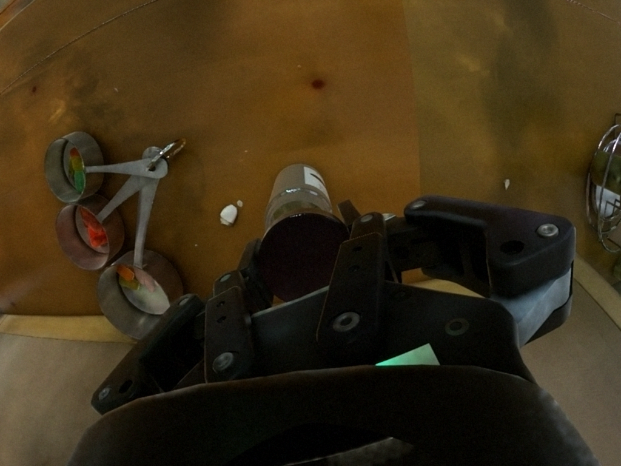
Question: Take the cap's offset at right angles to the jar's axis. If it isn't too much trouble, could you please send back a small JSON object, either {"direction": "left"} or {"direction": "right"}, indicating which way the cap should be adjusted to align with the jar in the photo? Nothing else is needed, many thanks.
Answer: {"direction": "left"}
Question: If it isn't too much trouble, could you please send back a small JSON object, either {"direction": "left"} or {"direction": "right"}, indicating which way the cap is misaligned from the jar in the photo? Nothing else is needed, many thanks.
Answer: {"direction": "right"}
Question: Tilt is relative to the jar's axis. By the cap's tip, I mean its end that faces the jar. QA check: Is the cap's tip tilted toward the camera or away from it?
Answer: The tip is tilted 9° away from the camera.
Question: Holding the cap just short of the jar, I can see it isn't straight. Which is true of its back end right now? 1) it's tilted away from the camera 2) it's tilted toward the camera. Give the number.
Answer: 2
